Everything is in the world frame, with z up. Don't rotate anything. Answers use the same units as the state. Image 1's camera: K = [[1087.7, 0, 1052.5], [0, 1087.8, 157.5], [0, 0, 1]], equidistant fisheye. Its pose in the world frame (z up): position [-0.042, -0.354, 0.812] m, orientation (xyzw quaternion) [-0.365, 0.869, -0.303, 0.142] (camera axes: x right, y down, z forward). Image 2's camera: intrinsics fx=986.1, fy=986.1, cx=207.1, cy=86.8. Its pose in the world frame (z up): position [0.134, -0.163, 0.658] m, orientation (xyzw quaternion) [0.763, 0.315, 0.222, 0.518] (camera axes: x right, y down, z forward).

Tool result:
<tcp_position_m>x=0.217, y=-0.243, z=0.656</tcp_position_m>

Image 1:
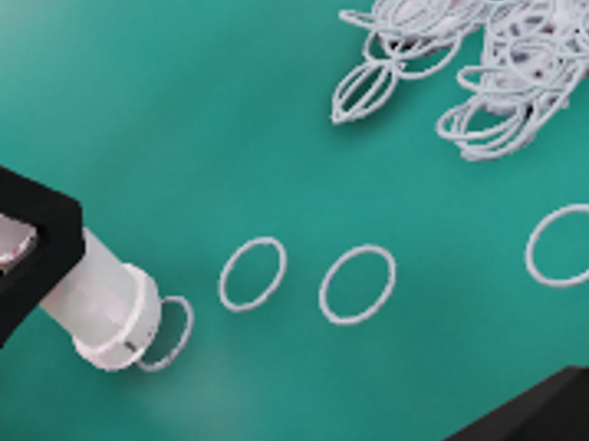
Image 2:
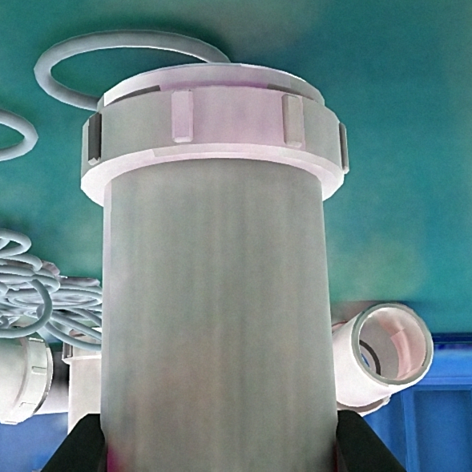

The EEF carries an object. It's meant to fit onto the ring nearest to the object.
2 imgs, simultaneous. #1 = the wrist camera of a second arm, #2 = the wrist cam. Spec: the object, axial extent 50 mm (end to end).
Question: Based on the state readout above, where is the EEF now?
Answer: x=0.217, y=-0.243, z=0.656
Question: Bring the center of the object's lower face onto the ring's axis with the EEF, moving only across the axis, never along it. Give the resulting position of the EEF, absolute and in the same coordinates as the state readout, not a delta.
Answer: x=0.212, y=-0.251, z=0.656
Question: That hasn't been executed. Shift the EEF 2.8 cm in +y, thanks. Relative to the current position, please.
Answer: x=0.000, y=0.028, z=0.000
